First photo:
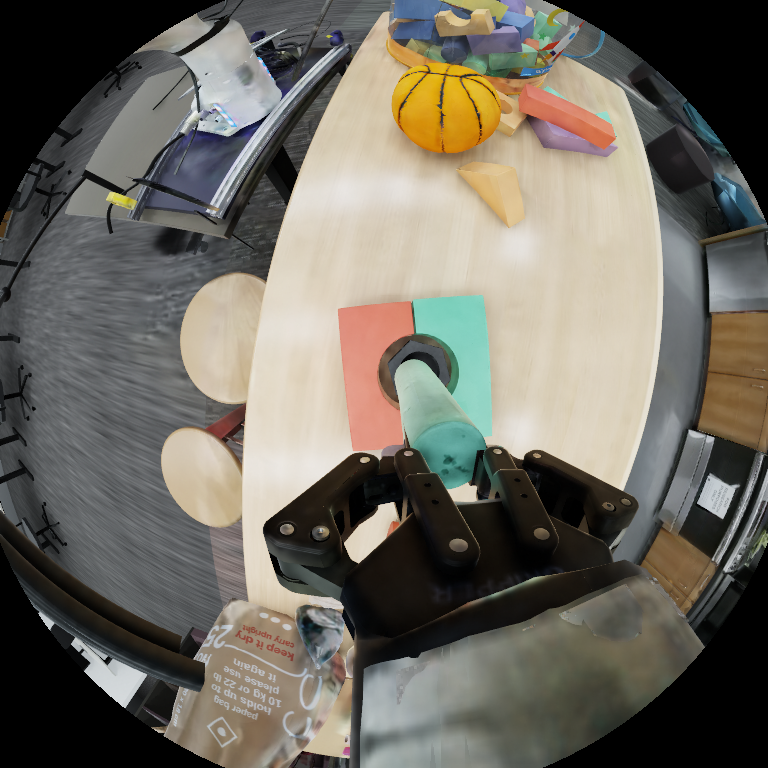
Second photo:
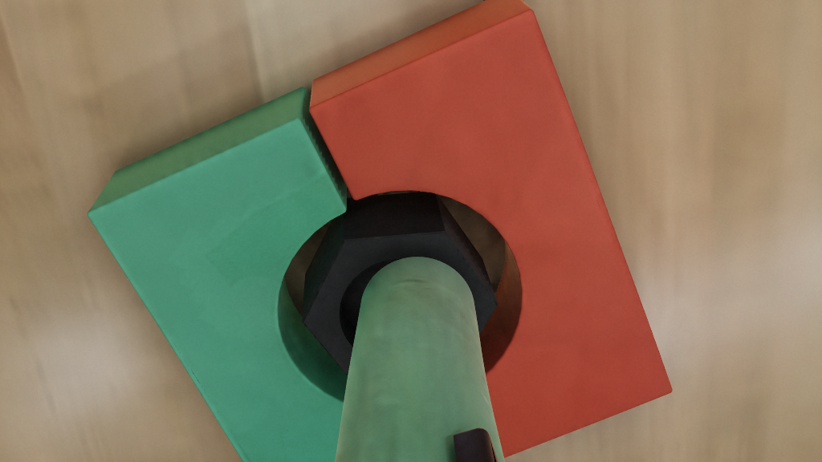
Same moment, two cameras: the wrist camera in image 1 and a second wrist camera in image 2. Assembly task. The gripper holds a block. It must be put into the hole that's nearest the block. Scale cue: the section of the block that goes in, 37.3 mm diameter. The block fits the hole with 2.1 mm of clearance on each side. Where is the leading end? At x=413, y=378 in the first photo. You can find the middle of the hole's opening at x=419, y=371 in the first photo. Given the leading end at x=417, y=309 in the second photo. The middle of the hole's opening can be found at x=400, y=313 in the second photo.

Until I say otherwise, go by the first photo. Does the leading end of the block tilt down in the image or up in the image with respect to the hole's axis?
Up
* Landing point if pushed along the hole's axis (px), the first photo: x=412, y=377
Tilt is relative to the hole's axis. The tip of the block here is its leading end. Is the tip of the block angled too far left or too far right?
Too far left
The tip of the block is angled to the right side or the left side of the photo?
It is angled to the left side.
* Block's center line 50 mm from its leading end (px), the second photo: x=417, y=374
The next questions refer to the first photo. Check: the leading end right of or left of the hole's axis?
Left
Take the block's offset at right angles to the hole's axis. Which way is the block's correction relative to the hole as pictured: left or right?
Right
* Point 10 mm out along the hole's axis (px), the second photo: x=402, y=328
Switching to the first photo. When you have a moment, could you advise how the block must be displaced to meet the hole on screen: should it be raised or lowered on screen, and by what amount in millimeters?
Raised, 5.2 mm
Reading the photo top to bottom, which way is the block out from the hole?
Toward the bottom
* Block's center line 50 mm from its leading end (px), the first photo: x=420, y=392
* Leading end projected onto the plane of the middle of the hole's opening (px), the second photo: x=415, y=294
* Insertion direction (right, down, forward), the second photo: [-0.07, -0.40, 0.91]
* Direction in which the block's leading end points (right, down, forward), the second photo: [0.01, -0.28, 0.96]
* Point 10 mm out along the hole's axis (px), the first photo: x=420, y=372
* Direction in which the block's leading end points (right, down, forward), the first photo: [-0.01, -0.26, 0.97]
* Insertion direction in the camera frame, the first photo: [0.02, -0.11, 0.99]
